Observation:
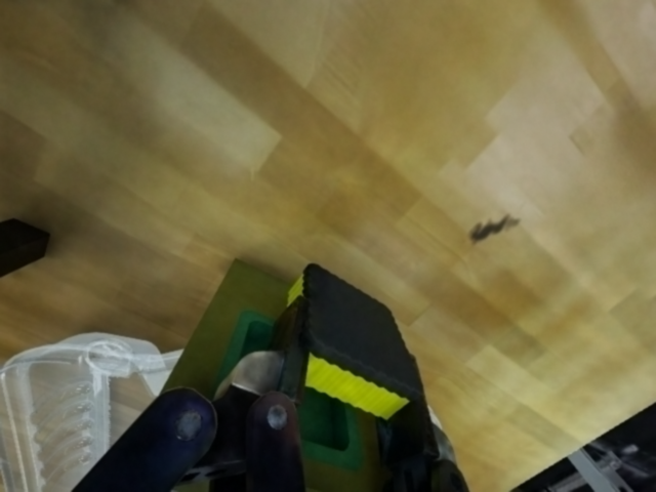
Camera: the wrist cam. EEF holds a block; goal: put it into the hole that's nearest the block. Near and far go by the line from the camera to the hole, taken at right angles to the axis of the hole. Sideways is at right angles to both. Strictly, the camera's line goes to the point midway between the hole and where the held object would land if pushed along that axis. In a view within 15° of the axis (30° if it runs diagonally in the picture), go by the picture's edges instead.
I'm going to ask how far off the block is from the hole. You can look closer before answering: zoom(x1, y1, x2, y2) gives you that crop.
zoom(190, 230, 450, 490)
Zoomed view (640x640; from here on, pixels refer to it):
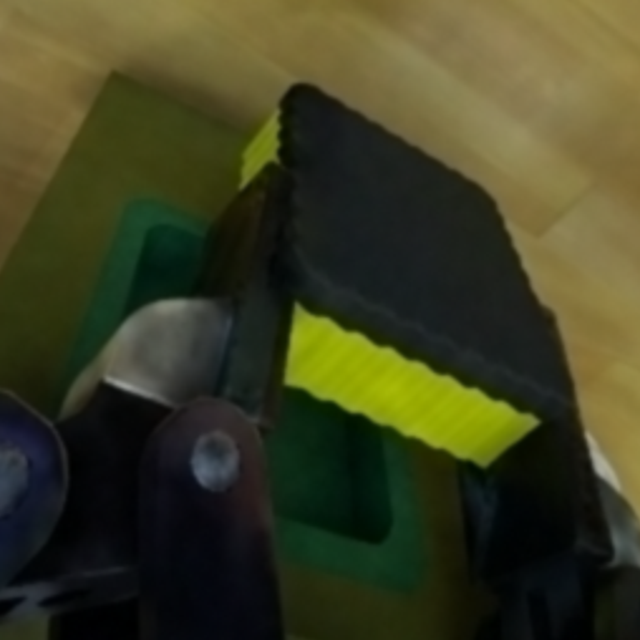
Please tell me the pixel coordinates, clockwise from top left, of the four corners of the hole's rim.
(151, 216), (363, 304), (397, 552), (80, 455)
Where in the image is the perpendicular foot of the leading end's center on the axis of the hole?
(318, 278)
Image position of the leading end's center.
(354, 290)
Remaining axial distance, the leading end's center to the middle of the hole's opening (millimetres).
22.0 mm
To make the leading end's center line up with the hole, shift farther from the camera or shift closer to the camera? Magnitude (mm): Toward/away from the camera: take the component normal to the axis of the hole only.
closer, 4.2 mm
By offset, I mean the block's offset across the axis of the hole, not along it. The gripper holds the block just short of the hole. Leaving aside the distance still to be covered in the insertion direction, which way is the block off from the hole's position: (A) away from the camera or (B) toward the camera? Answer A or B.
A
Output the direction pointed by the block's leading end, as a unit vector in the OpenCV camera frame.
[-0.59, 0.74, 0.31]
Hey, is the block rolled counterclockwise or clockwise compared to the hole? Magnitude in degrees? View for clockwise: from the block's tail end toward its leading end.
counterclockwise, 1.1°
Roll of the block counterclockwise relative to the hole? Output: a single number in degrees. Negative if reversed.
+1.1
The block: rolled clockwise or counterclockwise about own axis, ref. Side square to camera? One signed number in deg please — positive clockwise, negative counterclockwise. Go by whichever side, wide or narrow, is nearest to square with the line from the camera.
-34.8
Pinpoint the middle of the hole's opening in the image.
(257, 361)
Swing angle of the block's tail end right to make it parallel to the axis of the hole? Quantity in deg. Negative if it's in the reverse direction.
-5.1
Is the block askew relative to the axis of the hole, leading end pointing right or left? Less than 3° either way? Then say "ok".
left
